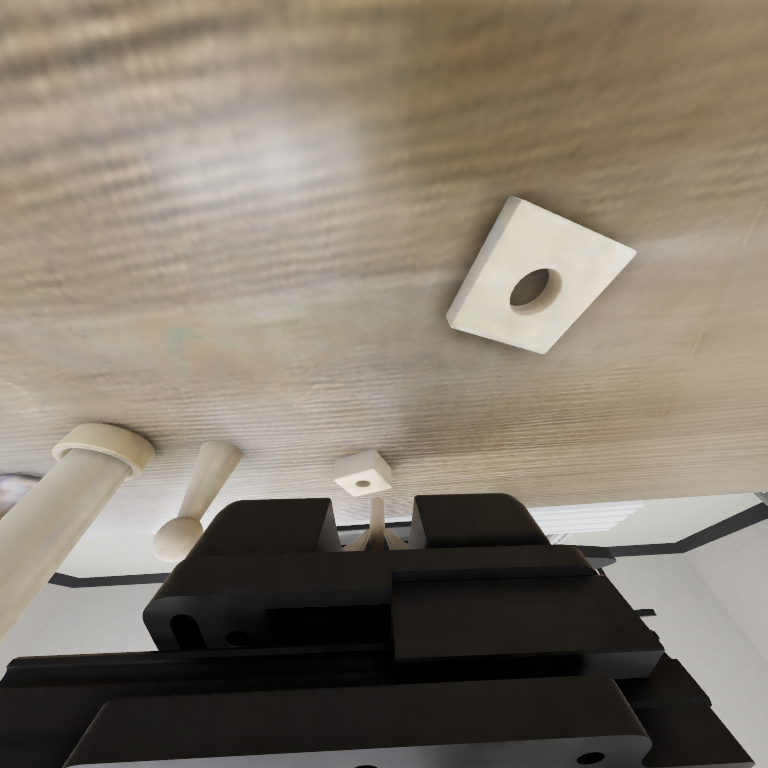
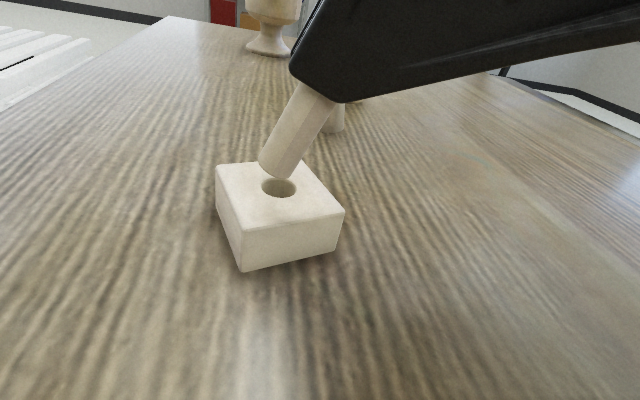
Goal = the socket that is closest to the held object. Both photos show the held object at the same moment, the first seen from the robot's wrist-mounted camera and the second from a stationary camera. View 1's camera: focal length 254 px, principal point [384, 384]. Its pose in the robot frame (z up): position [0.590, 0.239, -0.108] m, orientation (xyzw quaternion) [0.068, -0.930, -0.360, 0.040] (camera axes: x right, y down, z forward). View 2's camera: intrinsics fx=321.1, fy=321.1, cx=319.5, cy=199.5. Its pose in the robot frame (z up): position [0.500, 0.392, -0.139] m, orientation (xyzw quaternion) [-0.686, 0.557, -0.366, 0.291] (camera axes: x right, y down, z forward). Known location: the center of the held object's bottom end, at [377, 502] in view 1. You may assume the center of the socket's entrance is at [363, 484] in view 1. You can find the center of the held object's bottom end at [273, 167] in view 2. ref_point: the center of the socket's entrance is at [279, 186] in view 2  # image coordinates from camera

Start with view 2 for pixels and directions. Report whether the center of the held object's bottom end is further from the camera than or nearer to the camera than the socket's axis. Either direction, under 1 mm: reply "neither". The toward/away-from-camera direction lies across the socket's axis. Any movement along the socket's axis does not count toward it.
Nearer
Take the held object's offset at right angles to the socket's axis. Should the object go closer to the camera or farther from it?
Farther
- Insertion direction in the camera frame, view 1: [-0.03, -0.67, 0.74]
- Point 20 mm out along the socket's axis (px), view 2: [287, 119]
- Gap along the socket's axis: 11.1 mm
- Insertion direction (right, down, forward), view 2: [-0.18, 0.81, 0.56]
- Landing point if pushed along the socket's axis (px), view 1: [377, 485]
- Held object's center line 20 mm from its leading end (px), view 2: [317, 95]
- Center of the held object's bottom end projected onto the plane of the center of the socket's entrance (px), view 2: [269, 204]
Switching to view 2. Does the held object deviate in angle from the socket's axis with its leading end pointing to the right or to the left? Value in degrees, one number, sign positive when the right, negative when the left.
-22
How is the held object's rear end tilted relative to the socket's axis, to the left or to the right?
Right
